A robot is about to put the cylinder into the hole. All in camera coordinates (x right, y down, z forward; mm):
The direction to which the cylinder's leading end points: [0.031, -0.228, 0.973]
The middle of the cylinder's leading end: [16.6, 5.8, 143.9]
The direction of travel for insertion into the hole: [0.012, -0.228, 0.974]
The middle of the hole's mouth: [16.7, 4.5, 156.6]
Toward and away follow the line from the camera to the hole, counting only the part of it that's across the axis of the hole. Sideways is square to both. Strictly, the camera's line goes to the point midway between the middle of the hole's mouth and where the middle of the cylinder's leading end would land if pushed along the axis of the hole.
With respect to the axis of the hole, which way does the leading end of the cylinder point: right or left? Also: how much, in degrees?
1° right
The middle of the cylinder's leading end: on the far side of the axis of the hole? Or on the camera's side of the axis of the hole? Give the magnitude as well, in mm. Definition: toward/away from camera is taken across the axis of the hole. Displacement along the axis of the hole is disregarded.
1.5 mm to the camera's side
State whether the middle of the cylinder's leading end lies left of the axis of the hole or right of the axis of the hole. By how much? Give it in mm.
0.6 mm right
